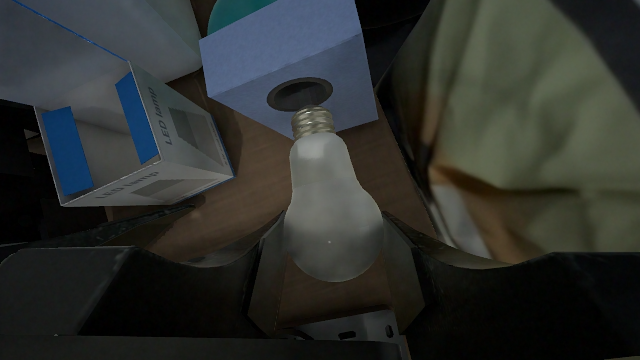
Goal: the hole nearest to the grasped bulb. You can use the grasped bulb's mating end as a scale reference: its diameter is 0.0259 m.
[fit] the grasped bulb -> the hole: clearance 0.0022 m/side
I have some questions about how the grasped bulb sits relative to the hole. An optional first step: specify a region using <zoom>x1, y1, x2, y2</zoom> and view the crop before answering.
<zoom>190, 10, 440, 260</zoom>
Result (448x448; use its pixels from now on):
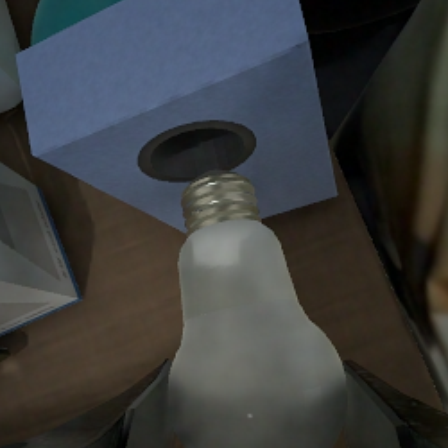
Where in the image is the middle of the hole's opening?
[197, 155]
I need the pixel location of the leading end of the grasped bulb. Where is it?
[213, 175]
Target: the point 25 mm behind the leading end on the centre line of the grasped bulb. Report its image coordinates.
[227, 243]
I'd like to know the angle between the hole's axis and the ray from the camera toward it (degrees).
63
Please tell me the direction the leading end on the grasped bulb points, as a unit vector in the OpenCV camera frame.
[-0.19, -0.97, 0.13]
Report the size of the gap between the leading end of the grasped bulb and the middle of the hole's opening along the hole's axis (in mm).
1.9
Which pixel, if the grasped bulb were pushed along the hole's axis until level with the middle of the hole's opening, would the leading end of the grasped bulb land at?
[212, 170]
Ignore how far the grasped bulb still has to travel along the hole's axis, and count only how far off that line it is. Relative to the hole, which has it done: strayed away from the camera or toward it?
away
